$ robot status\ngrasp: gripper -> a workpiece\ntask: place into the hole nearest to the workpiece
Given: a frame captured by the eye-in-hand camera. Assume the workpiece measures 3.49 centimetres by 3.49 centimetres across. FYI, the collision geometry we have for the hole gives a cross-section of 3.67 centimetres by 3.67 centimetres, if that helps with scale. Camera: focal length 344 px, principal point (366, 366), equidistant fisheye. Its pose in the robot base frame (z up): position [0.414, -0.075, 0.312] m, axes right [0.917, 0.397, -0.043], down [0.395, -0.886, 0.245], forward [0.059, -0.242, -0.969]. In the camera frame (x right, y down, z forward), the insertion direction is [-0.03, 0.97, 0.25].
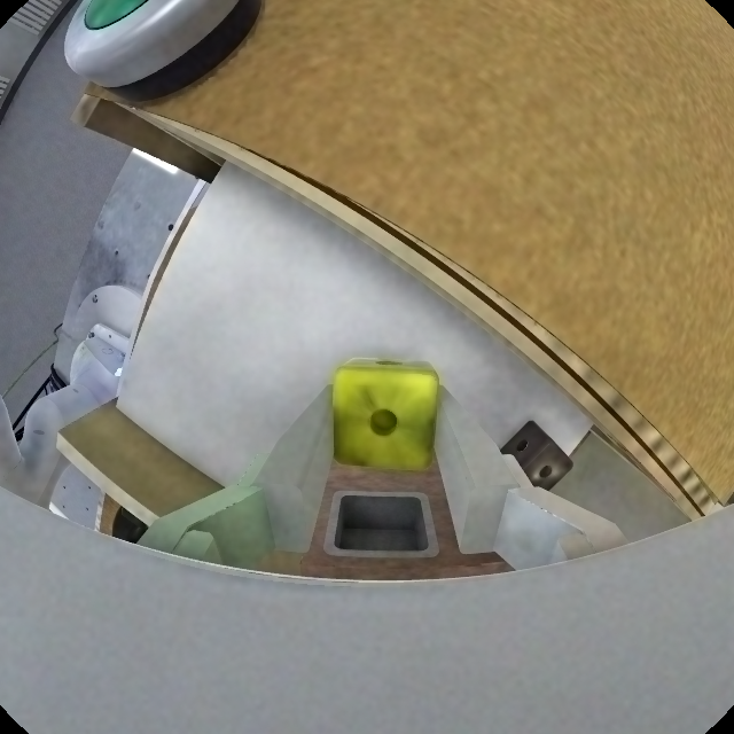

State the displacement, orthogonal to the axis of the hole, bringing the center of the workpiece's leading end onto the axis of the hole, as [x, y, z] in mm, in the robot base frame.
[0.2, 0.1, 3.0]
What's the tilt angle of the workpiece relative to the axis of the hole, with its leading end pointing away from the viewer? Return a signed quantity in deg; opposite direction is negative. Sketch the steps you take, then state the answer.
If it were straight, the workpiece would be seen about 62° from end-on
It's seen about 68° from end-on
Its rear end leans 68 - 62 = 6° away from the viewer, so its leading end points toward the viewer
=> -6
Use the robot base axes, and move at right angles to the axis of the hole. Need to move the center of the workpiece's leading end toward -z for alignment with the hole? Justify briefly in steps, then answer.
Move to the right ≈ 0.3 mm, along [0.93, 0.37, 0.03]
Move away from the viewer ≈ -3.0 mm, along [0.03, 0.01, -1.00]
z: 0.3 × 0.03 + -3.0 × -1.0 = 3.0 mm
=> No
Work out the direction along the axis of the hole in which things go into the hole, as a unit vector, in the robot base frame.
[0.37, -0.93, 0.00]
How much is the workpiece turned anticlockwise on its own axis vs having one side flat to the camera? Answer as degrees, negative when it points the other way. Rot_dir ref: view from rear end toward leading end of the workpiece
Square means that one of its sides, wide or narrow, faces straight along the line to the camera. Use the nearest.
-3
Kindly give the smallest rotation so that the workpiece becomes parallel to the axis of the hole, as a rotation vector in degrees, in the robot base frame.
[6, 2, 0]
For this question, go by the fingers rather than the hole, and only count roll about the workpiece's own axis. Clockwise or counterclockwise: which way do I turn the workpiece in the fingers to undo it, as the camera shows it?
counterclockwise
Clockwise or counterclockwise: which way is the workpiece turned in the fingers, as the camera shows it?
clockwise
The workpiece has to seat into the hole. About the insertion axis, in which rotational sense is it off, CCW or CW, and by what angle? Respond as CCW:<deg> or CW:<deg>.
CW:5
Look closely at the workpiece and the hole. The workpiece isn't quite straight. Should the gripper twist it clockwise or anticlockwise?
anticlockwise
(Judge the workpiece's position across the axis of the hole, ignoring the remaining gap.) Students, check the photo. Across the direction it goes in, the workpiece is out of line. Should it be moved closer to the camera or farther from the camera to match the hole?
Closer
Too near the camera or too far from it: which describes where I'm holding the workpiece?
Too far from it.
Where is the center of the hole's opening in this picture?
(381, 521)
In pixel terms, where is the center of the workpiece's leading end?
(384, 452)
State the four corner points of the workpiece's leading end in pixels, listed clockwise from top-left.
(348, 435), (425, 440), (430, 473), (332, 466)
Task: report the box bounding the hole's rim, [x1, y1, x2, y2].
[333, 494, 429, 550]
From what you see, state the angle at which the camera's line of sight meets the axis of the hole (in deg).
50°
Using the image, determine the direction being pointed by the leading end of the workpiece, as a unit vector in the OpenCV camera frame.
[-0.04, 0.99, 0.14]
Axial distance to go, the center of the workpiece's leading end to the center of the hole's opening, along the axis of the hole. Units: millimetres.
31.9 mm
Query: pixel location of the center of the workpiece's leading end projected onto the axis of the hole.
(385, 456)
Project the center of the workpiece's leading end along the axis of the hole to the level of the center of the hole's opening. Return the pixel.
(380, 516)
